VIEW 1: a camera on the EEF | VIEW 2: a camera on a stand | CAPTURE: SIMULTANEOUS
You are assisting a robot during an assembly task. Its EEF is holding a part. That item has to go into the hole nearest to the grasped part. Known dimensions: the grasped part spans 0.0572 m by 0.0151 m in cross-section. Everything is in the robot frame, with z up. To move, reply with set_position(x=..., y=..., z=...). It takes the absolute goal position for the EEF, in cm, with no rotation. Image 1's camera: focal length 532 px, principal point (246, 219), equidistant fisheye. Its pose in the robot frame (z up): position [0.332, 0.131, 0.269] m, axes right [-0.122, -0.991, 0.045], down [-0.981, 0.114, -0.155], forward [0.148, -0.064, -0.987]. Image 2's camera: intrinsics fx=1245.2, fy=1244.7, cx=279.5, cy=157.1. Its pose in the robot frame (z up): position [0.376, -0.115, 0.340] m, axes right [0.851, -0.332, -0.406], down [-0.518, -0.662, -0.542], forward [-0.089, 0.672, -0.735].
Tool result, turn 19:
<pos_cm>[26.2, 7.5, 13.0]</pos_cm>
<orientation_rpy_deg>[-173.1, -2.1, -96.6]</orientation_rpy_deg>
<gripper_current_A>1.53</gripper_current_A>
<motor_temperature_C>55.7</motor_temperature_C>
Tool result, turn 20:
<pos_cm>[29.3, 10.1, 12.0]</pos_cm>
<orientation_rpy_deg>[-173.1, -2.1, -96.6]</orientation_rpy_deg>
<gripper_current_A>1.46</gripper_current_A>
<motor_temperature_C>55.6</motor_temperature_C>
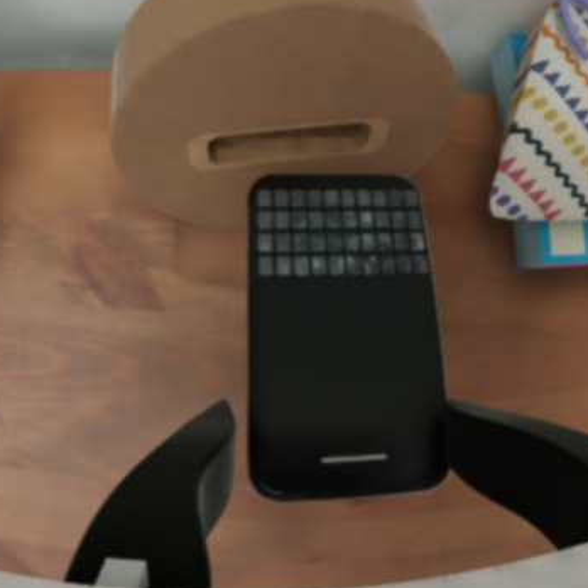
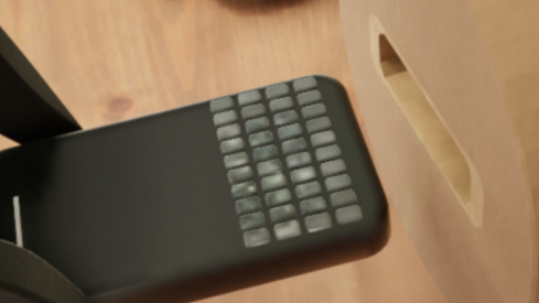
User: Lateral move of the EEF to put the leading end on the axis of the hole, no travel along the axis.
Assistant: set_position(x=29.2, y=11.2, z=11.7)

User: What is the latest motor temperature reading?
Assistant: 55.6 C

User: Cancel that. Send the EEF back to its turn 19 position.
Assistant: set_position(x=26.2, y=7.5, z=13.0)
